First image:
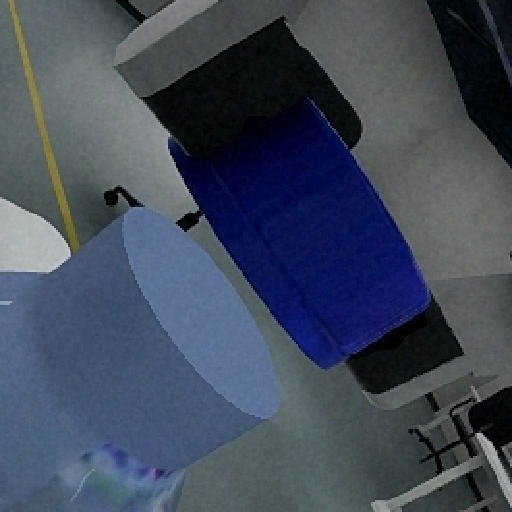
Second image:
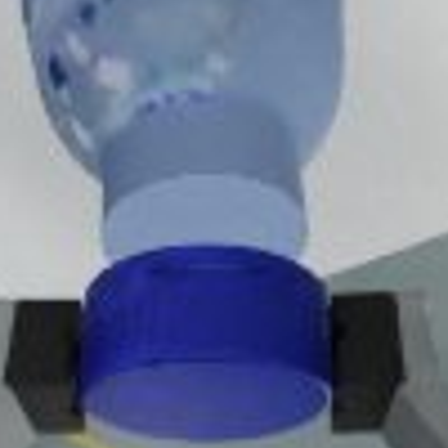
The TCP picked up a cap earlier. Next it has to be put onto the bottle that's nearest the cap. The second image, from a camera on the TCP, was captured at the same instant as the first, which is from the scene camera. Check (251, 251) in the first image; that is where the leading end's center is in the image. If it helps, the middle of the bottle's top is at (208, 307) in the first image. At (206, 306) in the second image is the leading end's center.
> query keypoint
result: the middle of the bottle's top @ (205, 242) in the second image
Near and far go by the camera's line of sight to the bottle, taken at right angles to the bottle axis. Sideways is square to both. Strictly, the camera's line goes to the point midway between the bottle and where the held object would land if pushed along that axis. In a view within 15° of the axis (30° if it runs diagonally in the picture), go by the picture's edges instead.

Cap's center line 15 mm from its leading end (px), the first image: (339, 195)
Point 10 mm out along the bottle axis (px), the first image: (267, 267)
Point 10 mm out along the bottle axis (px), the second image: (209, 293)
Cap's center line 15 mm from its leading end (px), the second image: (206, 390)
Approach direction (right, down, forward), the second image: [0.00, -0.74, 0.67]
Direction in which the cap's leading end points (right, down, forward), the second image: [0.06, -0.80, 0.60]
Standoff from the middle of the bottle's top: 8.1 mm
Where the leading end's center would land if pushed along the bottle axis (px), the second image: (203, 265)
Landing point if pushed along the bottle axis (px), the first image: (207, 282)
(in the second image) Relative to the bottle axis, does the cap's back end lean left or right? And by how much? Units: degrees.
Left, 4°
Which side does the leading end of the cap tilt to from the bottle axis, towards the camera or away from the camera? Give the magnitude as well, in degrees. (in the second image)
Towards, 5°
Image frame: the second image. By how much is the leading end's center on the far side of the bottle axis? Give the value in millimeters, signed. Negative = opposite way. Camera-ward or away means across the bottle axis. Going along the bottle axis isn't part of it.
6.7
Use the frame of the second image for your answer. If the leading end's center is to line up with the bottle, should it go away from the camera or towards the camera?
Towards
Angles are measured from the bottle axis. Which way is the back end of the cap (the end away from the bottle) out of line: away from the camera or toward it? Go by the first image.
Away from the camera
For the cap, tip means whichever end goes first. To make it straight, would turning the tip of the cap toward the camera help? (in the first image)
No
